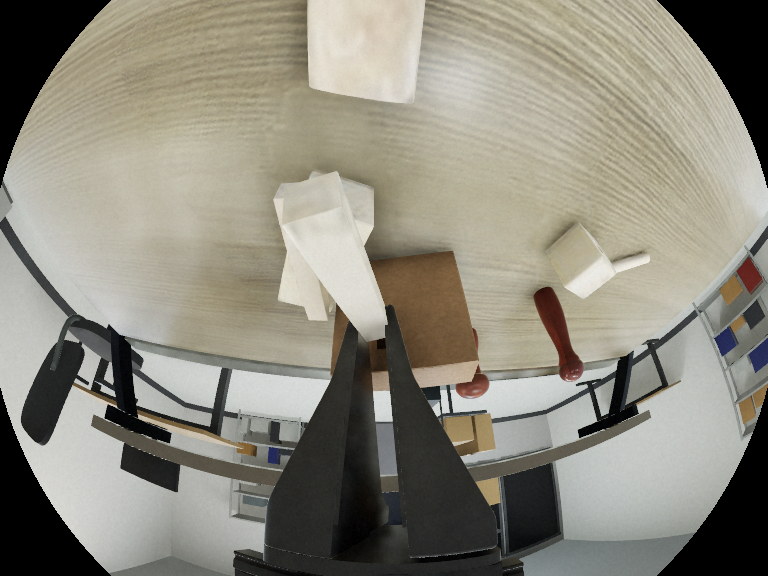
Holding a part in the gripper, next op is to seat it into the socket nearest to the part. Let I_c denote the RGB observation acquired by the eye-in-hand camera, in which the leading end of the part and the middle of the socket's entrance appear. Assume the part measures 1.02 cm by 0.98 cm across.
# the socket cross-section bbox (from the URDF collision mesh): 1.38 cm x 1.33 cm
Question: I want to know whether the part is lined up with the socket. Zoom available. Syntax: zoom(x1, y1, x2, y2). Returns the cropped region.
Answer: zoom(280, 260, 460, 440)
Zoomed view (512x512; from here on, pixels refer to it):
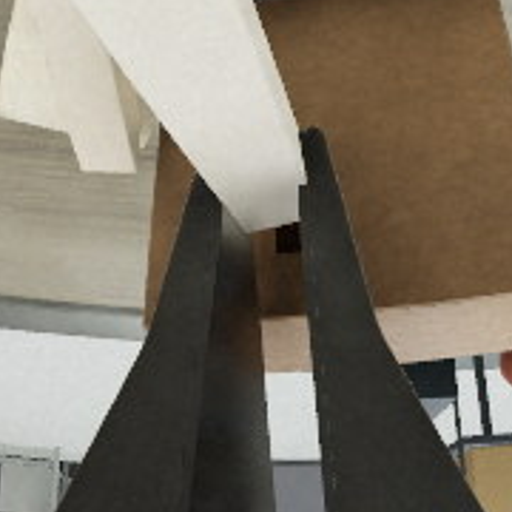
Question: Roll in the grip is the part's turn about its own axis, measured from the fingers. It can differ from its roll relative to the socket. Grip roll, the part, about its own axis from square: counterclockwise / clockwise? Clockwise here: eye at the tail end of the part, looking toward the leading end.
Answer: Counterclockwise
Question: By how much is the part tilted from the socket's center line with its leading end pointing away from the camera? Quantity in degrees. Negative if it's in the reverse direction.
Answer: 11.9
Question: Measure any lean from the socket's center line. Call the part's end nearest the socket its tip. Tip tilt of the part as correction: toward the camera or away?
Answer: As correction, the tip should be tilted 11.9° toward the camera.
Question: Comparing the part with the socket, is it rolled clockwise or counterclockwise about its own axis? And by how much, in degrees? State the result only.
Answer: 8.3 degrees counterclockwise
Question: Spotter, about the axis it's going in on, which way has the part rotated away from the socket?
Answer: Counterclockwise
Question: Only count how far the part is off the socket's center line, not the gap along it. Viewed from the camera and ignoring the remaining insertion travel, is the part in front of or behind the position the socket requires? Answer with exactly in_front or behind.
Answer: in_front
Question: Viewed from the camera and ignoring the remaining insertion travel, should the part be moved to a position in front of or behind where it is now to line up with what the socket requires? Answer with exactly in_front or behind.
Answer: behind
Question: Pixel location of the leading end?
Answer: [276, 191]
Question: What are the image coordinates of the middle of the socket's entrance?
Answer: [297, 214]
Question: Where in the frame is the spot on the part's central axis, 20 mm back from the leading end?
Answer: [246, 135]
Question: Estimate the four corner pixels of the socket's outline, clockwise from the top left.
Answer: [255, 183], [338, 174], [342, 247], [255, 255]
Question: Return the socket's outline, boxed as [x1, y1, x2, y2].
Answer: [255, 174, 342, 255]
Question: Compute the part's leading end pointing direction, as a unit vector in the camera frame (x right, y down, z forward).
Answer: [0.14, 0.44, 0.89]
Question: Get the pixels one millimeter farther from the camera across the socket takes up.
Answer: 5.4
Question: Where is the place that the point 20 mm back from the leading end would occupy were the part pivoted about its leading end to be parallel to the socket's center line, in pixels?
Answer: [243, 103]
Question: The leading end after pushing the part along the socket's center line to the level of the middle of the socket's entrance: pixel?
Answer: [299, 255]
